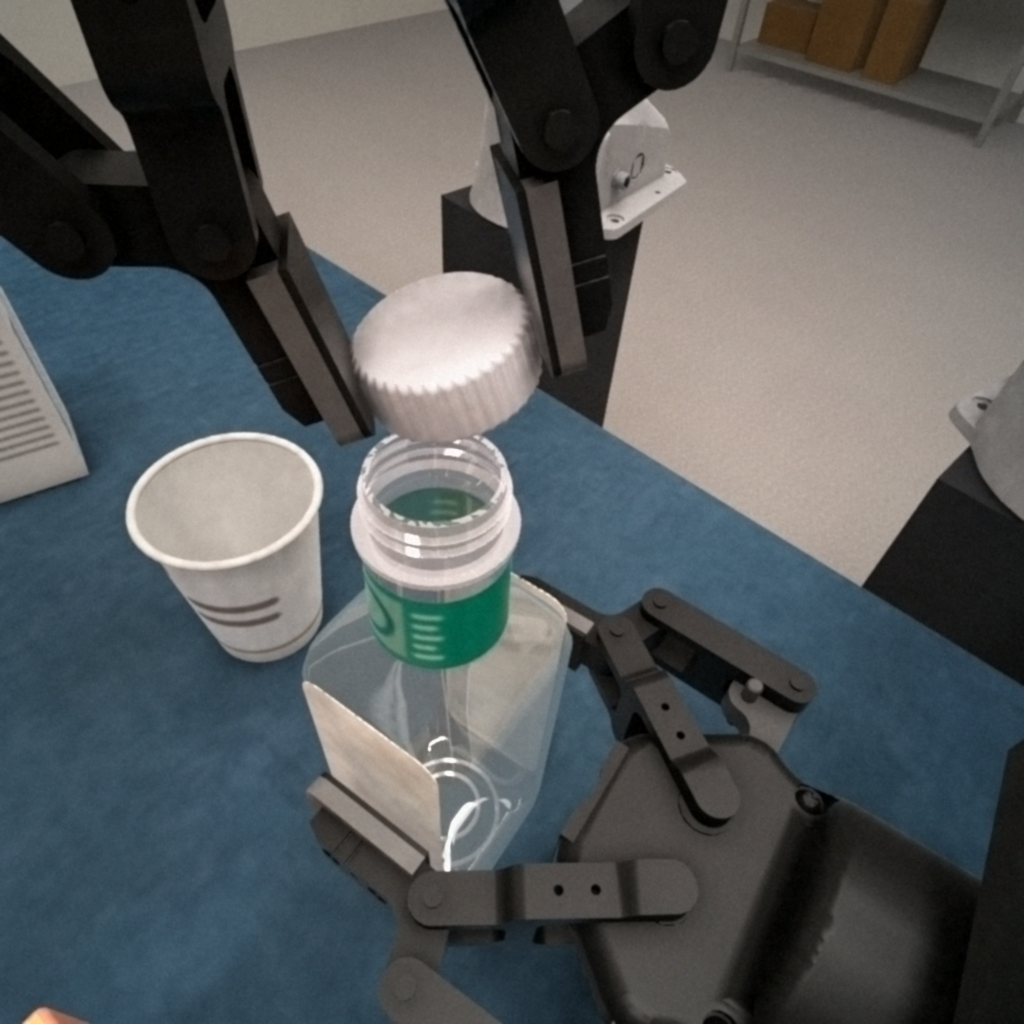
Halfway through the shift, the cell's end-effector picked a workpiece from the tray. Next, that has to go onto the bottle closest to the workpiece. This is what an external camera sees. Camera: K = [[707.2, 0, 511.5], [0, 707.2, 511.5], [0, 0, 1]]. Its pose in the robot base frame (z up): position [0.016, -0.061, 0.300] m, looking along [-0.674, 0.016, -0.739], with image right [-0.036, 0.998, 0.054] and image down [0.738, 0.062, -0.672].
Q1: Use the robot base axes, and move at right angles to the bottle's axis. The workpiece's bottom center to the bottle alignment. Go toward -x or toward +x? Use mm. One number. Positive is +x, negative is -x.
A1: 15
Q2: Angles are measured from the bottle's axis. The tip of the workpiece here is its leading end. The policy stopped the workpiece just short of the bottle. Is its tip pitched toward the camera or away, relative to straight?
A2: Its tip is pitched away from the camera.
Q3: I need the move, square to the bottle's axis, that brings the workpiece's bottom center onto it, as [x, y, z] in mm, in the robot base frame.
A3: [14.5, -3.0, 0.0]
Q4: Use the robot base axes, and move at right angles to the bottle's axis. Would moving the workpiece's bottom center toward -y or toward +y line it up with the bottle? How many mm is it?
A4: 3 mm -y
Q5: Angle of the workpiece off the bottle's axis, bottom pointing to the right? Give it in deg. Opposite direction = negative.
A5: 14.9
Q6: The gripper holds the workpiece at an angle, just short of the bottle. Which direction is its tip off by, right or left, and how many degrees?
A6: Right, 14.9 degrees
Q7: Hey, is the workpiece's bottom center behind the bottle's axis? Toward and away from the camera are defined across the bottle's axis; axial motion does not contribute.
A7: Yes
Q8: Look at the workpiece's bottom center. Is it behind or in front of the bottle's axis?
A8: Behind
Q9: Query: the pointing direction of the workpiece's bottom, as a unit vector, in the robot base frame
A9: [-0.09, 0.25, -0.96]
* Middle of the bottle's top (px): [434, 472]
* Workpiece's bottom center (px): [455, 379]
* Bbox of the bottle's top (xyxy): [361, 424, 507, 527]
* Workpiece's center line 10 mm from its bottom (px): [442, 341]
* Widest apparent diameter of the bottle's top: 147 px
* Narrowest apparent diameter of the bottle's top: 102 px
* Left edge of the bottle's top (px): [360, 473]
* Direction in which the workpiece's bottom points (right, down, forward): [0.20, 0.60, 0.78]
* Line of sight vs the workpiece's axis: 50.6 degrees
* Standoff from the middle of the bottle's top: 13 mm
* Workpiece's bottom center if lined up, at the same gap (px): [433, 424]
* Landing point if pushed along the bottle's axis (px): [455, 427]
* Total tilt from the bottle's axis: 15.3 degrees
